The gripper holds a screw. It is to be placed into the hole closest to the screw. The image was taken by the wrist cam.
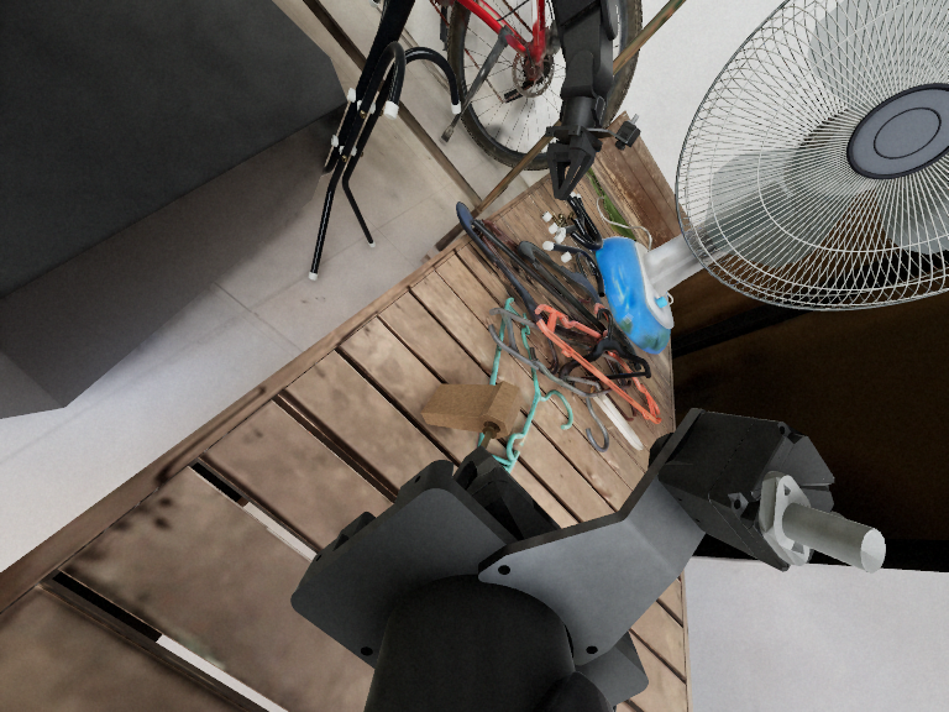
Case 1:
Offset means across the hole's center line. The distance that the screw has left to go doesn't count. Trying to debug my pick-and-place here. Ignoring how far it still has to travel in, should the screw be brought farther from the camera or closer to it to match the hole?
Farther
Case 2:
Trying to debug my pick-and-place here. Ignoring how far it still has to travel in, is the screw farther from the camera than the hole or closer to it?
Closer
